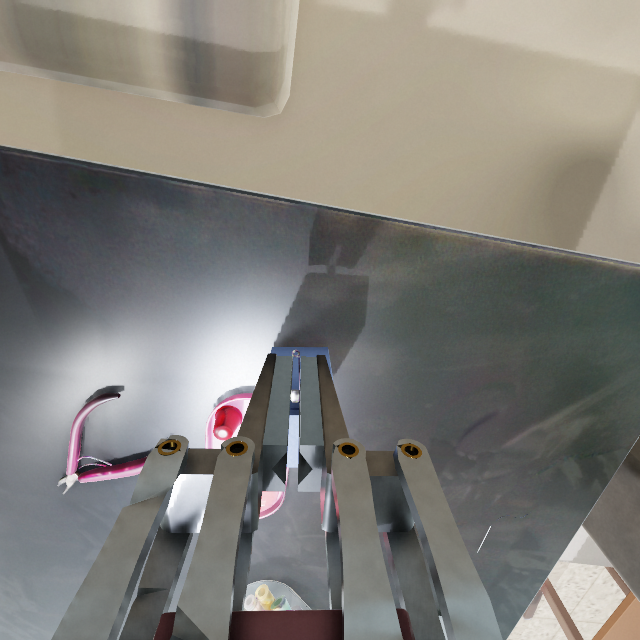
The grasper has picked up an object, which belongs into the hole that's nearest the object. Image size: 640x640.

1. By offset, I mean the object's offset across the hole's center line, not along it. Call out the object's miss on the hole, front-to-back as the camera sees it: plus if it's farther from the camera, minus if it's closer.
+2 mm
